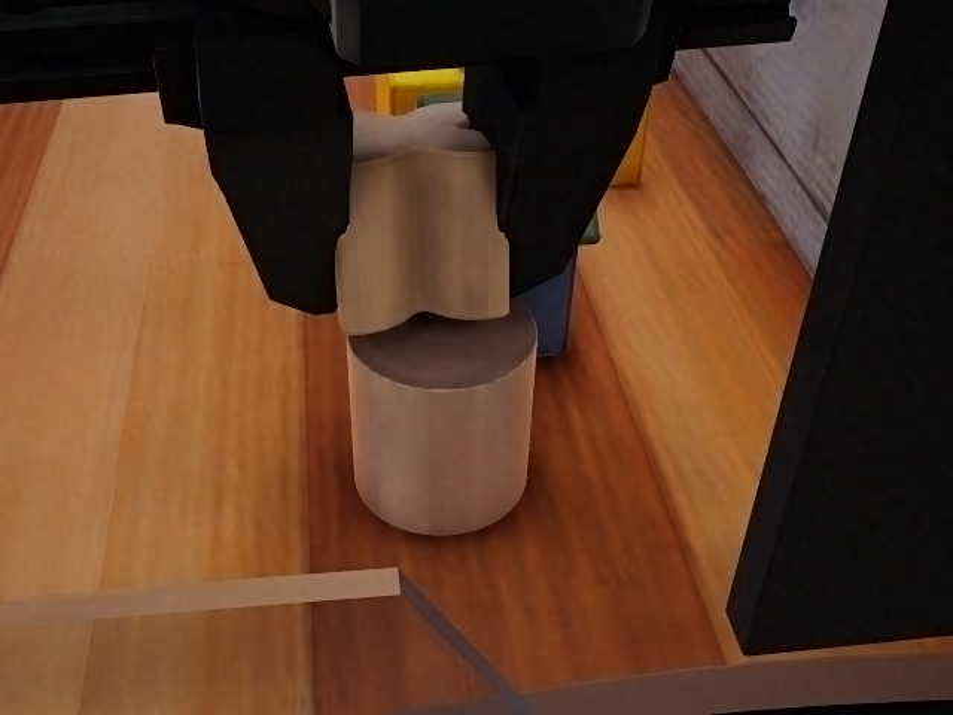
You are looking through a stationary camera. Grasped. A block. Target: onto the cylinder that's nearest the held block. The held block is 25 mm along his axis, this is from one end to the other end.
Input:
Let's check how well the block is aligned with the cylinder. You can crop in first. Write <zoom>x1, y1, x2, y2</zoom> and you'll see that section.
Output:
<zoom>220, 80, 660, 520</zoom>
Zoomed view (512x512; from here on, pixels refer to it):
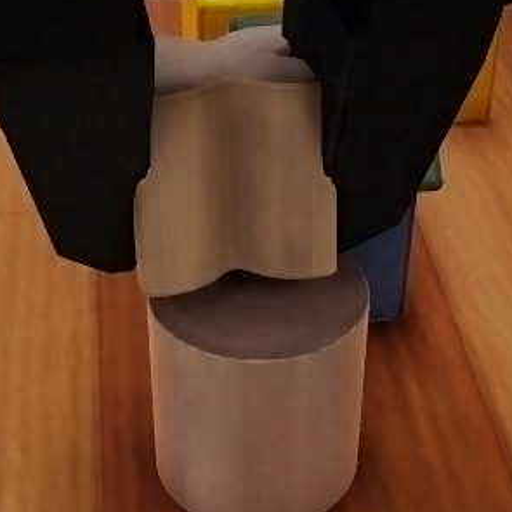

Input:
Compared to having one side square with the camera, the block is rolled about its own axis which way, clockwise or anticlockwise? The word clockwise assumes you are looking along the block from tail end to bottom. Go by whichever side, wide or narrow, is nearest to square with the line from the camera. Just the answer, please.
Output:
Anticlockwise

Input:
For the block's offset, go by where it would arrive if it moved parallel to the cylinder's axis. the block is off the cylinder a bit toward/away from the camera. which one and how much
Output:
away, 3.8 mm

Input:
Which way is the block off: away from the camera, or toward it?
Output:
away

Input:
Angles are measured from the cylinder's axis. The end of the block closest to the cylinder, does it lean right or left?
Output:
It leans right.

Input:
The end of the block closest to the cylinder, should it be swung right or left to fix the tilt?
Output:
It should be swung left.

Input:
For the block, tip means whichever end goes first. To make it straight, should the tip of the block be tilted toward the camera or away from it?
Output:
The tip should be tilted 10° away from the camera.

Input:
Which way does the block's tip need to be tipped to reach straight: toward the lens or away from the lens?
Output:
Away from the lens, by 10°.

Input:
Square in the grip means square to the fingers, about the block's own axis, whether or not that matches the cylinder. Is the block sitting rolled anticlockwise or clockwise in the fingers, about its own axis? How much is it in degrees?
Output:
Clockwise, 1°
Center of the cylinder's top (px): [258, 288]
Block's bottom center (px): [226, 246]
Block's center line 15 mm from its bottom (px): [220, 137]
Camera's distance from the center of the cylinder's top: 16.5 cm
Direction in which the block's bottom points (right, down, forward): [0.02, 0.88, 0.48]
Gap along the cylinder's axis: 3.8 mm
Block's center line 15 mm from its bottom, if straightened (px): [225, 146]
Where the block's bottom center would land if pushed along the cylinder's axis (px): [226, 270]
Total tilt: 10°
